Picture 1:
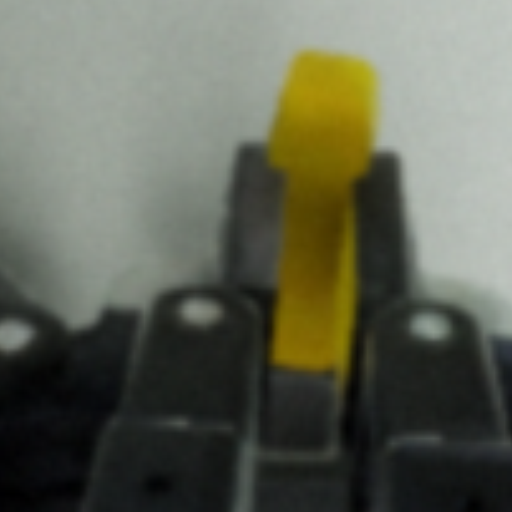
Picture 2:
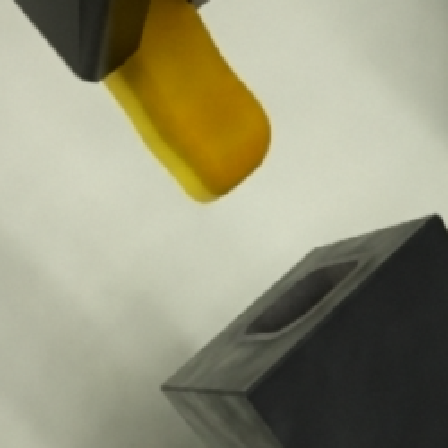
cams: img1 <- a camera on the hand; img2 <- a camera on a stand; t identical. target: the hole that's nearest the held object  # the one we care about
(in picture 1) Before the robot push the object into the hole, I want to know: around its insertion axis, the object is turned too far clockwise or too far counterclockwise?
Too far clockwise
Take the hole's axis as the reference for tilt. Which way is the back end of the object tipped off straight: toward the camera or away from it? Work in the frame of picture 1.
The back end is tipped toward the camera.
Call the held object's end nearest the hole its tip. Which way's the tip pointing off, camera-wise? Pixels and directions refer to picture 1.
Away from the camera.
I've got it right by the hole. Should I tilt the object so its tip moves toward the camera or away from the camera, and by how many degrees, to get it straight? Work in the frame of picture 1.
Tip toward the camera, 2°
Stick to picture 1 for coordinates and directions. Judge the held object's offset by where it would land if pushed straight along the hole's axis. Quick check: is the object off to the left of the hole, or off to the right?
It's off to the right.
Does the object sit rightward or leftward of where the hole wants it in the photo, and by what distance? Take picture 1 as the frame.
Rightward, 2 mm
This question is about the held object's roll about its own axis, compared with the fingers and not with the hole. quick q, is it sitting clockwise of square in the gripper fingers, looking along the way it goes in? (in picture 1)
yes
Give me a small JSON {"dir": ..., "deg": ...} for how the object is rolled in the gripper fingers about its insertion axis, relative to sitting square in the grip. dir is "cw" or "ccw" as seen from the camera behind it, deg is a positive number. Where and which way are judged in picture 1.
{"dir": "cw", "deg": 8}
